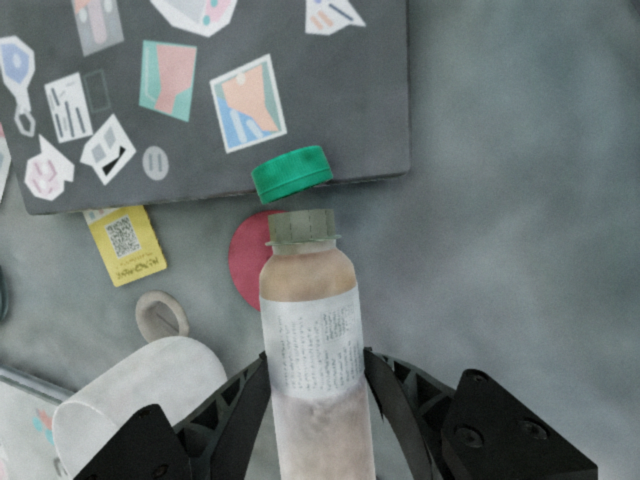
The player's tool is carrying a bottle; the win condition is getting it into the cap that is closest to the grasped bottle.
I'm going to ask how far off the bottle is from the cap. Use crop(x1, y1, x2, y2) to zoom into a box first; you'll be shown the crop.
crop(160, 120, 490, 450)
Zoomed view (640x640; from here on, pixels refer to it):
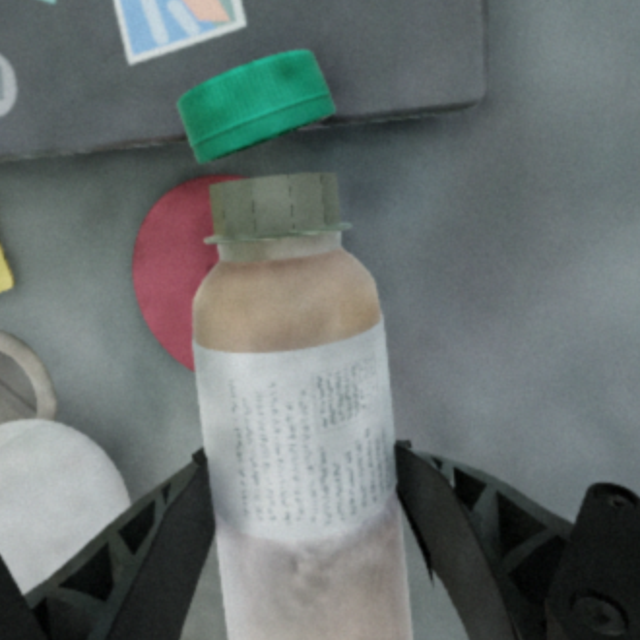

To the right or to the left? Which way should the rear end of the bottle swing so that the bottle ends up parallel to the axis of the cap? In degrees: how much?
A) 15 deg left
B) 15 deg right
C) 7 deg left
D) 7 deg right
B

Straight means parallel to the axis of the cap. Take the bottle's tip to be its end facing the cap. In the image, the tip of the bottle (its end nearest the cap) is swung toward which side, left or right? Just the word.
right

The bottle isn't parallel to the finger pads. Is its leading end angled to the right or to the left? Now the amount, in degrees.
left, 1 deg

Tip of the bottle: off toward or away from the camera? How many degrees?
Away, 7°

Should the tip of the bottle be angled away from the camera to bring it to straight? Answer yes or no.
no
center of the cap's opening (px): (268, 139)
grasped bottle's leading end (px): (273, 179)
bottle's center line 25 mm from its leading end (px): (283, 269)
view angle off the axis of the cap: 89 deg
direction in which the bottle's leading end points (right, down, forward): [-0.10, -0.99, -0.07]
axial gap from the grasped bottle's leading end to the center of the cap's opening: 10.8 mm
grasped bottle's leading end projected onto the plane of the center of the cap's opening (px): (258, 142)
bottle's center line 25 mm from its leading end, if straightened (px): (305, 261)
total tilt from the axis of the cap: 17 deg
